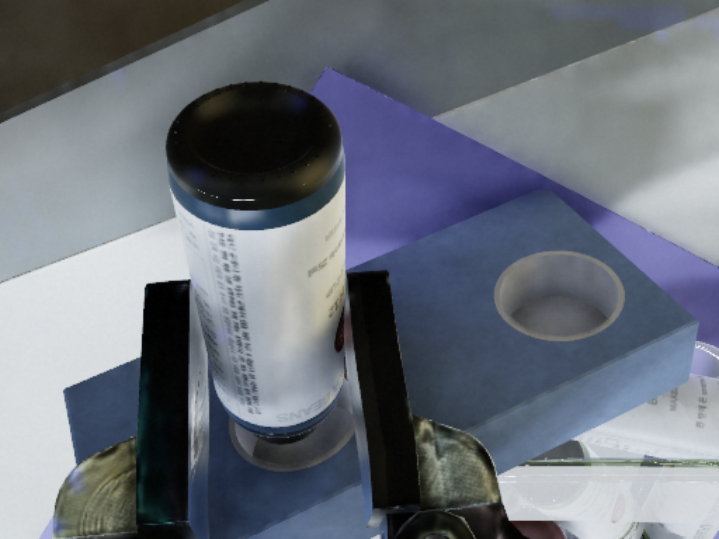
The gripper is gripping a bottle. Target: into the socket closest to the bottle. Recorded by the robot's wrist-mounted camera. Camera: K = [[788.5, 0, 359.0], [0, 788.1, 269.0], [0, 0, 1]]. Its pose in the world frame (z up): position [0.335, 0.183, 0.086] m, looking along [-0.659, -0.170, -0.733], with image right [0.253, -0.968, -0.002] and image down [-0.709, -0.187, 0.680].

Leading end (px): (283, 408)
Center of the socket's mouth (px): (295, 412)
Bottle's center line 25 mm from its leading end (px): (275, 333)
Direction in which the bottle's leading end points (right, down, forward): [-0.02, 0.65, 0.76]
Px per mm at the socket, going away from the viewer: 3.9
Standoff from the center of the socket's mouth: 0.0030 m
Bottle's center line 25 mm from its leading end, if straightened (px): (250, 322)
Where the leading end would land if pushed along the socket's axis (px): (286, 417)
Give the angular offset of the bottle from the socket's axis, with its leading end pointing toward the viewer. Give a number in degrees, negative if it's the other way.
-10
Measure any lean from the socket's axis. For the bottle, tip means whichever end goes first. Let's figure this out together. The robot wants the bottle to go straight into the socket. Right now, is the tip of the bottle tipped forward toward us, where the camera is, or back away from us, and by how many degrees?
Back away from us, 10 degrees.
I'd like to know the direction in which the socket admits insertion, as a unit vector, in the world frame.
[-0.91, -0.41, 0.00]
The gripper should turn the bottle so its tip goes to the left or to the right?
So the tip goes to the right.
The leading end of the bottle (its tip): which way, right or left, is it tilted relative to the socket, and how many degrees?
Left, 8°
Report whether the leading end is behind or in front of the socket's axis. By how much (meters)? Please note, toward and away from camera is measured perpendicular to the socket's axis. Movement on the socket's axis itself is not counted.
0.0004 m in front
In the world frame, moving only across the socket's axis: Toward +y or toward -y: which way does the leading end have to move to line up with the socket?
-y
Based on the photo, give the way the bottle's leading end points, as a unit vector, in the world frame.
[-0.97, -0.23, -0.11]
